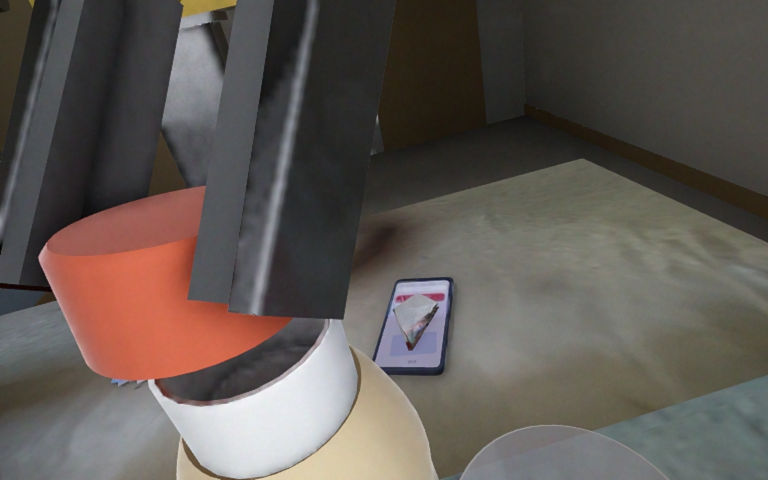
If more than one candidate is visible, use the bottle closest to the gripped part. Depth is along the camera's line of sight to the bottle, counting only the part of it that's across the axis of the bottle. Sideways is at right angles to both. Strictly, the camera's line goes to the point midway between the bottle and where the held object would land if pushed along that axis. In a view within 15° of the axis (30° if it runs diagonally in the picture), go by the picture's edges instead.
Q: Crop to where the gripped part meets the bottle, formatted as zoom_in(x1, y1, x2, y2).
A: zoom_in(0, 30, 450, 480)
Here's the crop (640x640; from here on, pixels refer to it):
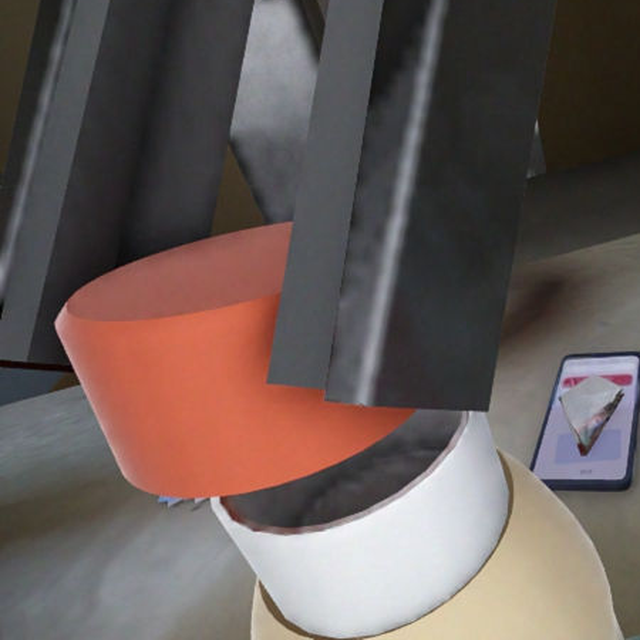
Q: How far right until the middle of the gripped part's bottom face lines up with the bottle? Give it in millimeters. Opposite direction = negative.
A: 4.8
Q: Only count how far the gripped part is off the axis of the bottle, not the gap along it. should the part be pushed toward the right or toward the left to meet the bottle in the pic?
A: toward the right
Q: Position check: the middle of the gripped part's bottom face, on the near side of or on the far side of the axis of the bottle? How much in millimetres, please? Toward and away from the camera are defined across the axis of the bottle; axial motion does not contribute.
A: 6.0 mm to the far side
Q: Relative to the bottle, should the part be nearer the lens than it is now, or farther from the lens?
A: Nearer
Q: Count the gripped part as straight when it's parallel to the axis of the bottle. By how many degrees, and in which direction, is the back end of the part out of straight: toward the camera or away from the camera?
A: 4°, away from the camera
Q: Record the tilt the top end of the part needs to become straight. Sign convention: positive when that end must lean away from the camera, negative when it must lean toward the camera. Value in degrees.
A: -4°
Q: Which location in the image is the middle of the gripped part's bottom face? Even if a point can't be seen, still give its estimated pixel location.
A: (289, 398)
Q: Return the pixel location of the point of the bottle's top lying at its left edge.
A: (209, 500)
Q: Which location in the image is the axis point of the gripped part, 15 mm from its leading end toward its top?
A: (257, 295)
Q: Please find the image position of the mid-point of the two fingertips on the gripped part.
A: (214, 385)
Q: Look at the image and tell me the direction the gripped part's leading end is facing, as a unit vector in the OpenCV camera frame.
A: [0.13, 0.92, 0.37]
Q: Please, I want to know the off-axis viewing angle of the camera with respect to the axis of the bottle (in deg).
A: 56
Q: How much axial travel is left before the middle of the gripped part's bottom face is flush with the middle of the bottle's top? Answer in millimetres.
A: 4.8 mm
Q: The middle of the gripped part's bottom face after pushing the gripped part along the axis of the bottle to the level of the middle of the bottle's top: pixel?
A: (303, 424)
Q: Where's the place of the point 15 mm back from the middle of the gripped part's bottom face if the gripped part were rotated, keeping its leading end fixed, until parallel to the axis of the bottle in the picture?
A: (241, 304)
